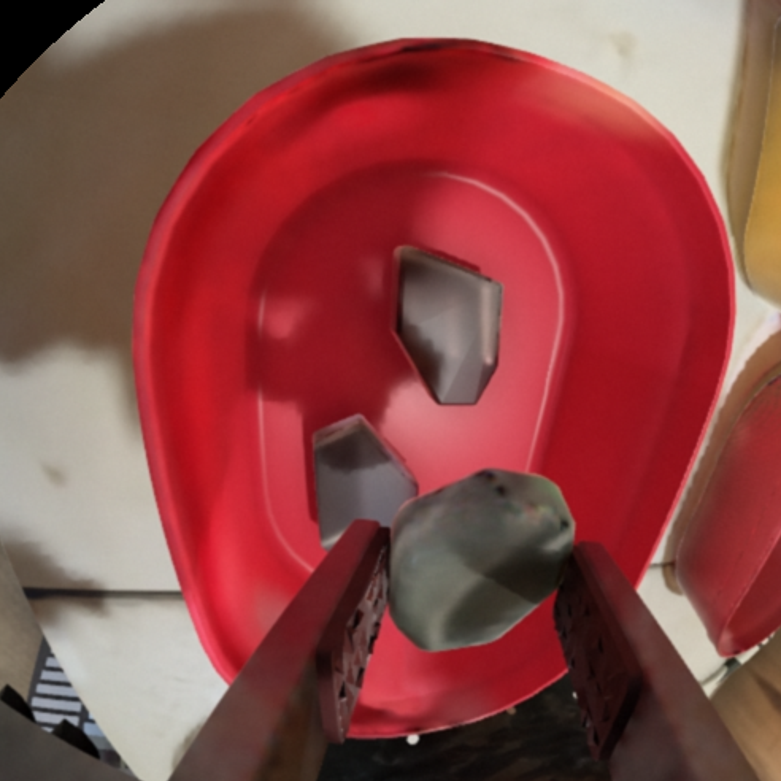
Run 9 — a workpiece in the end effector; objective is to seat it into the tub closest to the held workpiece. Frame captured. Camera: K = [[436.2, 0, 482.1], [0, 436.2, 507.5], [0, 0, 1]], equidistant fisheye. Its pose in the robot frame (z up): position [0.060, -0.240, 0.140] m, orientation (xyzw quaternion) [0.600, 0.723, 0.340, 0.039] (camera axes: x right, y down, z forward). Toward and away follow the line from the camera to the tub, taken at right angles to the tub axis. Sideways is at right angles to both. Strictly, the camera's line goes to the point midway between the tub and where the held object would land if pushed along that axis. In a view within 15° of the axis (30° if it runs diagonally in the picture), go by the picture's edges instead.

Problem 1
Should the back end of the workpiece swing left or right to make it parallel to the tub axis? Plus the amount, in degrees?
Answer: right, 13 degrees
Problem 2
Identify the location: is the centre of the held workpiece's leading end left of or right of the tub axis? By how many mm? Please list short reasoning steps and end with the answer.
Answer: Leading end at (466, 539), tub at (470, 516)
Gap along the axis ≈ 6.7 mm
Pushed straight in, it lands at (457, 521)
Its miss has a component of 14.0 px left
Scale that way ≈ 4.45 px/mm
Offset = 14.0 / 4.45 = 3.1 mm
So: left, 3.1 mm
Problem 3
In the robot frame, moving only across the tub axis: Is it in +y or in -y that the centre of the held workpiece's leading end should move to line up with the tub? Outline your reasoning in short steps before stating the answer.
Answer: Move right ≈ 3.2 mm, along [-0.63, 0.77, 0.00]
Move away from the camera ≈ 0.7 mm, along [0.77, 0.63, 0.00]
y: 3.2 × 0.77 + 0.7 × 0.63 = 2.9 mm
So: +y
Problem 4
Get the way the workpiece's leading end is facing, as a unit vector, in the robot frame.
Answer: [-0.24, 0.09, -0.97]
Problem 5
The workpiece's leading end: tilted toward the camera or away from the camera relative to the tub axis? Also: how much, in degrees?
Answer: toward, 7 degrees
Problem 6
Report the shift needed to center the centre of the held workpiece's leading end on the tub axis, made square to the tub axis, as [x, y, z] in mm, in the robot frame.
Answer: [-1.4, 2.9, 0.0]
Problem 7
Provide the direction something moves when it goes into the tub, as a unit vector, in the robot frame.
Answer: [0.00, 0.00, -1.00]
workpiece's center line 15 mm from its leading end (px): (480, 598)
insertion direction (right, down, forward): [-0.35, -0.54, 0.77]
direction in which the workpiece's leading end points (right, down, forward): [-0.19, -0.71, 0.67]
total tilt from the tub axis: 15 degrees
